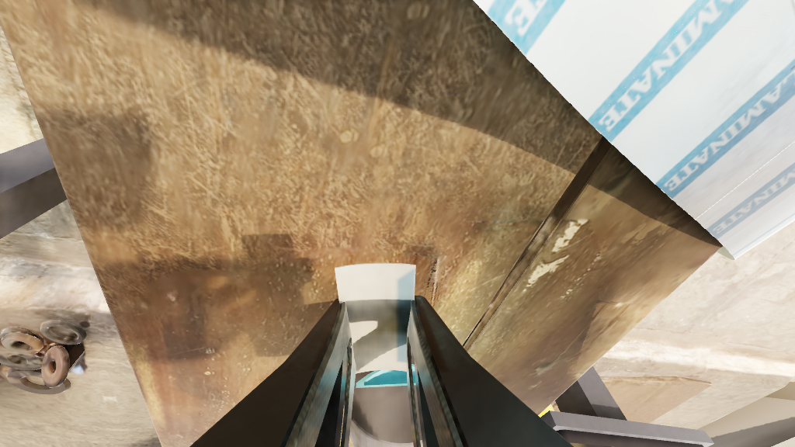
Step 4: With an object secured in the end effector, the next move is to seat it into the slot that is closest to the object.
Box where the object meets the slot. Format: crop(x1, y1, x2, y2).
crop(280, 240, 480, 440)
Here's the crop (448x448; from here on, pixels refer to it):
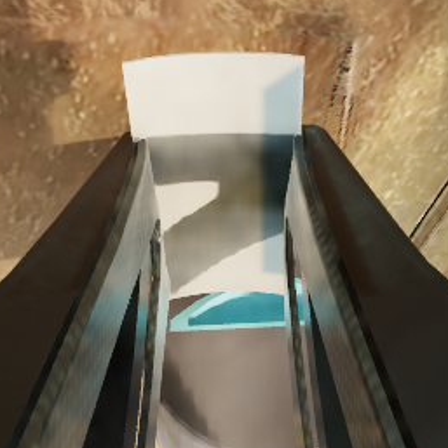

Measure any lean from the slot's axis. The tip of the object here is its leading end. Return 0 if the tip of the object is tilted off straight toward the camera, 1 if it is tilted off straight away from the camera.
0

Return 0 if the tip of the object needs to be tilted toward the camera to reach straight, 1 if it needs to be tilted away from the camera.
1
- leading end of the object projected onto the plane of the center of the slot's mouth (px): (224, 305)
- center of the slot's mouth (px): (271, 300)
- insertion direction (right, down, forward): [-0.02, 0.82, 0.57]
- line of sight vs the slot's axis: 29°

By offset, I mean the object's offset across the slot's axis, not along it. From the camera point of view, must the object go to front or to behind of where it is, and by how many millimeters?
To behind, 0.7 mm

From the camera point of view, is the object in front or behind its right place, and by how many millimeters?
In front, 0.7 mm

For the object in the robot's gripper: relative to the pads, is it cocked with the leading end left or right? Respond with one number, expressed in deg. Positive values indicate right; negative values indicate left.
0

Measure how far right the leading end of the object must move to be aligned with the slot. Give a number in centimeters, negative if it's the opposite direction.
+0.78

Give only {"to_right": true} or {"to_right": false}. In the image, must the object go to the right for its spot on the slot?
{"to_right": true}
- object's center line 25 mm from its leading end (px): (219, 191)
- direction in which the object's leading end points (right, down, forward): [0.00, 0.86, 0.52]
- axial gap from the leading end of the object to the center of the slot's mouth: 0.32 cm
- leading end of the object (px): (224, 294)
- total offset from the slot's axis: 0.78 cm
